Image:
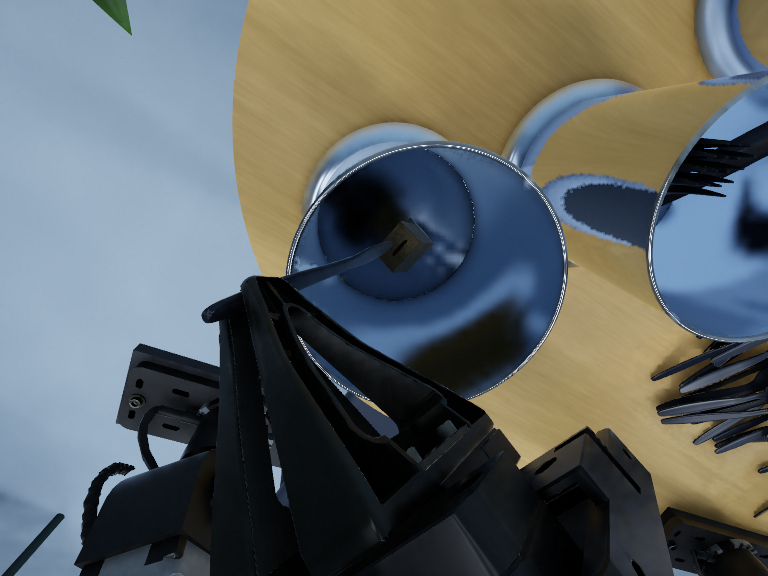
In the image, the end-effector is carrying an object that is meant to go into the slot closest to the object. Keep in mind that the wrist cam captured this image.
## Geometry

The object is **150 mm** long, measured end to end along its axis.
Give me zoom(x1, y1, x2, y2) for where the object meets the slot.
zoom(320, 200, 430, 310)
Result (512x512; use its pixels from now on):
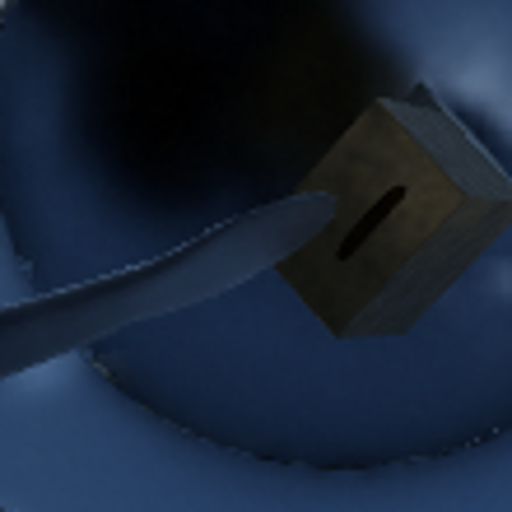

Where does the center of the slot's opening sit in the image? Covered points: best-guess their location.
(370, 221)

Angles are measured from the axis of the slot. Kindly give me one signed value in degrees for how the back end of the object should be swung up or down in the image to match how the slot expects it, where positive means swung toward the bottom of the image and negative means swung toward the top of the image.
-8°

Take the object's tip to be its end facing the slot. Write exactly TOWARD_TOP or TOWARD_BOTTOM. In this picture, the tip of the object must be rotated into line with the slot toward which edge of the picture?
TOWARD_BOTTOM

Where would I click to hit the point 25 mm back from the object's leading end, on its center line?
(256, 244)

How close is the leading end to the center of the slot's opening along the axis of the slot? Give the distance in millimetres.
18.8 mm

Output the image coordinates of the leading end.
(322, 221)

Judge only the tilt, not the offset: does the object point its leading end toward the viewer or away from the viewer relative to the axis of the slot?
away

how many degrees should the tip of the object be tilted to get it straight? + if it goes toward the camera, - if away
+8°

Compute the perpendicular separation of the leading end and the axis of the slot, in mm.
1.8 mm
